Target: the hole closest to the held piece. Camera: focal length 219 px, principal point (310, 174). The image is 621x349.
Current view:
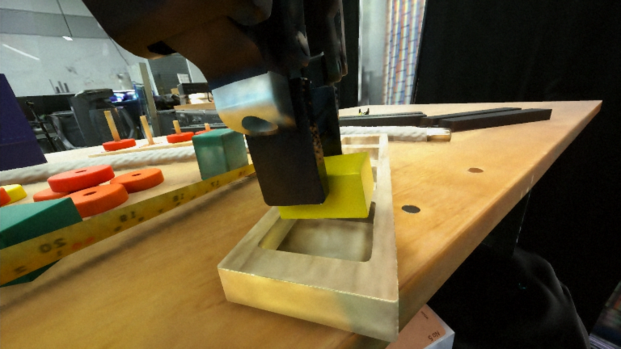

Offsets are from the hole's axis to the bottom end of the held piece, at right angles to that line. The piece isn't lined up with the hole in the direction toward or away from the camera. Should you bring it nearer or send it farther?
Nearer

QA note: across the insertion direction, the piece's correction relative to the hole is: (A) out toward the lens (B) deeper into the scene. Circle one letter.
A

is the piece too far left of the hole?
no

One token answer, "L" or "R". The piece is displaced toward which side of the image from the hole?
R

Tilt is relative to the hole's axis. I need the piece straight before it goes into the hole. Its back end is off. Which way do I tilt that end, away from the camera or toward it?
Toward the camera.

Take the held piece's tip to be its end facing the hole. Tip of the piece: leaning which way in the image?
Right

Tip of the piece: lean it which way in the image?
Left
